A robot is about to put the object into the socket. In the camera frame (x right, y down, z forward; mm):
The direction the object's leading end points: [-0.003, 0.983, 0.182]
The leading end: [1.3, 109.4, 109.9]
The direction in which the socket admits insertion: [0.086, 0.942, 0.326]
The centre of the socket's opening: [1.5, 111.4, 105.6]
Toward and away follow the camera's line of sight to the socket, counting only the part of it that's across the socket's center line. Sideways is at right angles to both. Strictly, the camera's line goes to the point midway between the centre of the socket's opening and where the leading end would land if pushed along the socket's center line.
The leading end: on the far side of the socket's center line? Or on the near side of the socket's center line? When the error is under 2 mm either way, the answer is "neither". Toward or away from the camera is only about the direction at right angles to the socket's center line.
far side

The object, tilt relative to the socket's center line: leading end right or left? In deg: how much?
left, 6 degrees

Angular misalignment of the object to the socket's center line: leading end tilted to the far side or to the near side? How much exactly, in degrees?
near side, 8 degrees
